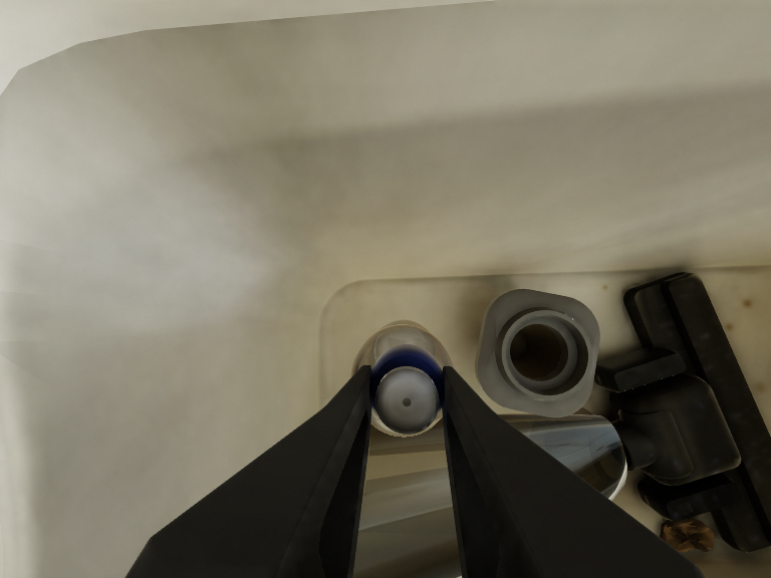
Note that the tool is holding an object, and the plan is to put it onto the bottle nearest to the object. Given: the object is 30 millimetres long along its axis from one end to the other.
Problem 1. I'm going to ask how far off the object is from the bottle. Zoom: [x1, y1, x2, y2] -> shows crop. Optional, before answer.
[300, 280, 520, 500]
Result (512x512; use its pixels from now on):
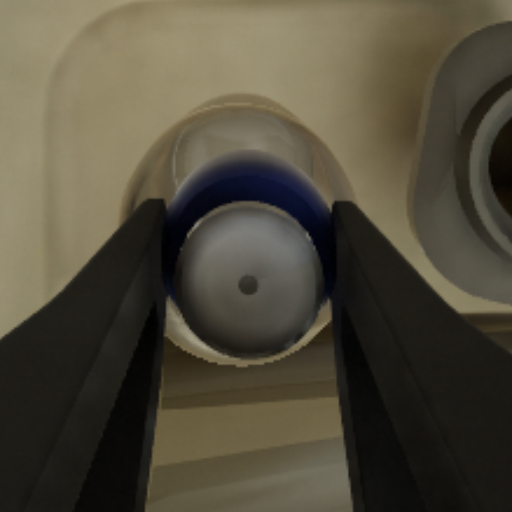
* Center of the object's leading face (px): (248, 231)
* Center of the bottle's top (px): (236, 296)
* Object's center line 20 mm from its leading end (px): (248, 263)
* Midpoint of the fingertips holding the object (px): (248, 230)
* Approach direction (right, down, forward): [0.06, 0.08, 1.00]
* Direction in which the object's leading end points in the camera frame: [0.07, 0.07, 1.00]
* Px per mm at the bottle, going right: 6.0
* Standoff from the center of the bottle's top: 4.9 mm
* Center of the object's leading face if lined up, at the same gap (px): (236, 305)
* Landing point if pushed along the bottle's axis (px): (248, 225)
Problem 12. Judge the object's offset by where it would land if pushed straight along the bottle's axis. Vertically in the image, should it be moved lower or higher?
Lower
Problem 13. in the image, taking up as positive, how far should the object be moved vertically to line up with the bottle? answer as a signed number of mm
-11.6 mm
